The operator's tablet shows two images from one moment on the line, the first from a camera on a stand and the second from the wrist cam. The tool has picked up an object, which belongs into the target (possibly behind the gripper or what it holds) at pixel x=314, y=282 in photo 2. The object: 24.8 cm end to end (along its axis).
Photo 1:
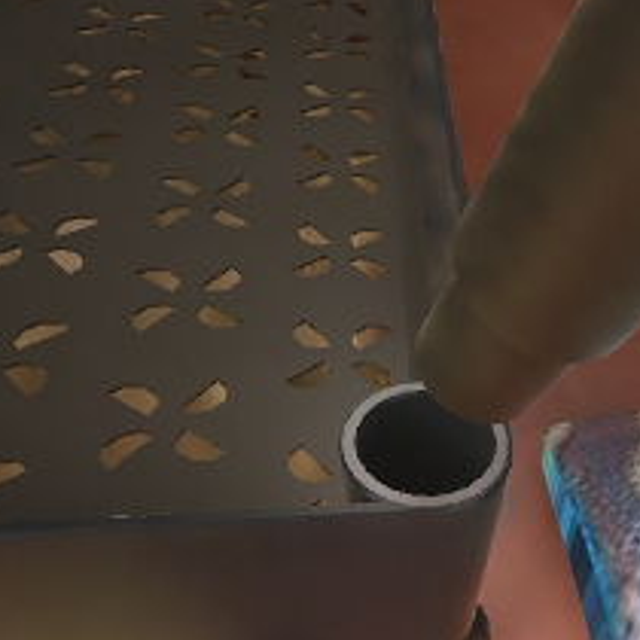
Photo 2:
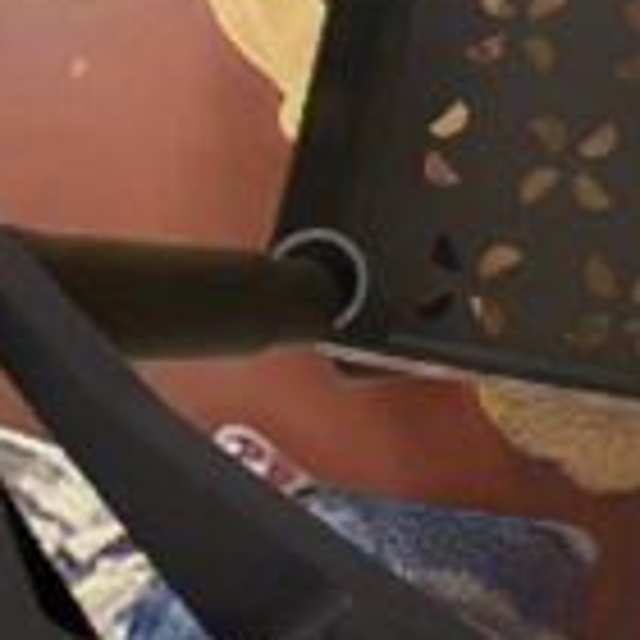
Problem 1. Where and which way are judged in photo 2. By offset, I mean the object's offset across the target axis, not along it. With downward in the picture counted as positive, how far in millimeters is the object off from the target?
+5 mm
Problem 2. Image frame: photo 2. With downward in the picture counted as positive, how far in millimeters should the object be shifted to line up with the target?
-5 mm
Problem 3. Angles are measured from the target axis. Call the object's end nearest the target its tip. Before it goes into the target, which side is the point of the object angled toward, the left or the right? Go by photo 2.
It's angled toward the right.
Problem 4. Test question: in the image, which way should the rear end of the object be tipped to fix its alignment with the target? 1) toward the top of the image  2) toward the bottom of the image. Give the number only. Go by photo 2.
1
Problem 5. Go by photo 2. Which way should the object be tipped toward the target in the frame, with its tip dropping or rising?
dropping
